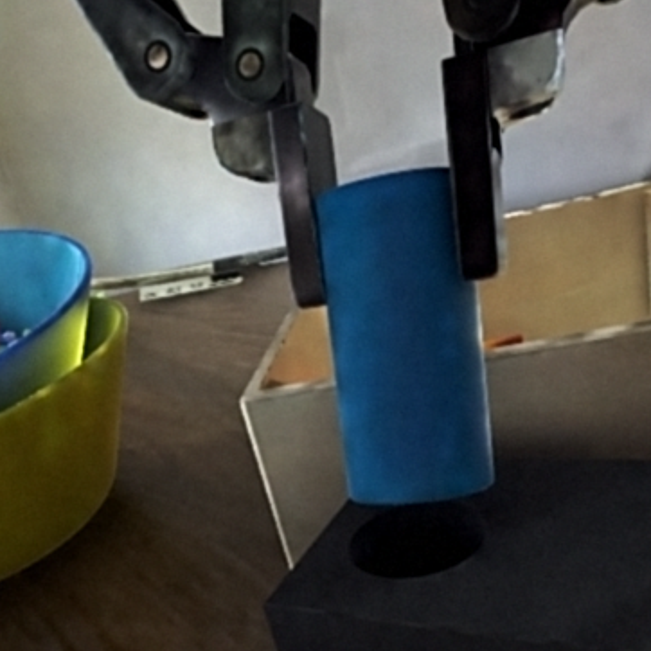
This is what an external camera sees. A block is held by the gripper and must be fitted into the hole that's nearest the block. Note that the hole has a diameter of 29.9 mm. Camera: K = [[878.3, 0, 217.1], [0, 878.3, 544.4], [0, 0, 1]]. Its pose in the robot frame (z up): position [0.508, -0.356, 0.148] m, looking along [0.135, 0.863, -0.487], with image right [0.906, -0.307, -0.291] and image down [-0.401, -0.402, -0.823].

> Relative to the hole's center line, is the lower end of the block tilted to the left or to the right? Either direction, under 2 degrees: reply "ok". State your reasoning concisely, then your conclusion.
Lower end at [420, 490]
50 mm back along its center line: [394, 238]
If it were straight, that would be at [370, 251]
The difference has a component of 28.3 px to the right
At about 5.53 px/mm, that's 28.3 / 5.53 = 5.1 mm
Its top leans asin(5.1 / 50) = 6° that way, so its lower end points to the left
So: Left
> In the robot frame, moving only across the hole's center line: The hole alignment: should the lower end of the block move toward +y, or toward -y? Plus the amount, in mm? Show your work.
Move to the right ≈ -2.9 mm, along [0.91, -0.40, 0.00]
Move away from the viewer ≈ 3.0 mm, along [0.40, 0.91, 0.00]
y: -2.9 × -0.4 + 3.0 × 0.91 = 3.9 mm
So: 3.9 mm +y
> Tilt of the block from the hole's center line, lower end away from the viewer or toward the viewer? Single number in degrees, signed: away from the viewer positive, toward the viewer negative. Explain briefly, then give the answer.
If it were straight, the block would be seen about 61° from end-on
It's seen about 80° from end-on
Its top leans 80 - 61 = 19° away from the viewer, so its lower end points toward the viewer
So: -19
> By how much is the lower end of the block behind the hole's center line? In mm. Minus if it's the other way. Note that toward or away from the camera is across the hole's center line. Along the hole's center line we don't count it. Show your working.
Lower end at [420, 490], hole at [416, 537]
Gap along the axis ≈ 13.0 mm
Pushed straight in, it lands at [431, 542]
Its miss has a component of 7.6 px toward the viewer
Scale that way ≈ 2.49 px/mm
Offset = 7.6 / 2.49 = 3.1 mm
So: -3.1
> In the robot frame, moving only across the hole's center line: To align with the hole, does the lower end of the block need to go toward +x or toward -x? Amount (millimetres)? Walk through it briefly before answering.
Move to the right ≈ -2.9 mm, along [0.91, -0.40, 0.00]
Move away from the viewer ≈ 3.0 mm, along [0.40, 0.91, 0.00]
x: -2.9 × 0.91 + 3.0 × 0.4 = -1.4 mm
So: 1.4 mm -x
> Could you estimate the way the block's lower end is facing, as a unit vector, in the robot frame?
[-0.23, -0.26, -0.94]
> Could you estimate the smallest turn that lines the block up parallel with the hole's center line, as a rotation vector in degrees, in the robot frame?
[15, -13, 0]
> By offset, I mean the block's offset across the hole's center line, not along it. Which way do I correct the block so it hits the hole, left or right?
left
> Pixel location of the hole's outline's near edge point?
[424, 576]
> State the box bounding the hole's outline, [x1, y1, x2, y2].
[348, 501, 487, 578]
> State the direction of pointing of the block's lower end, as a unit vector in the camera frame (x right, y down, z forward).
[0.15, 0.97, 0.20]
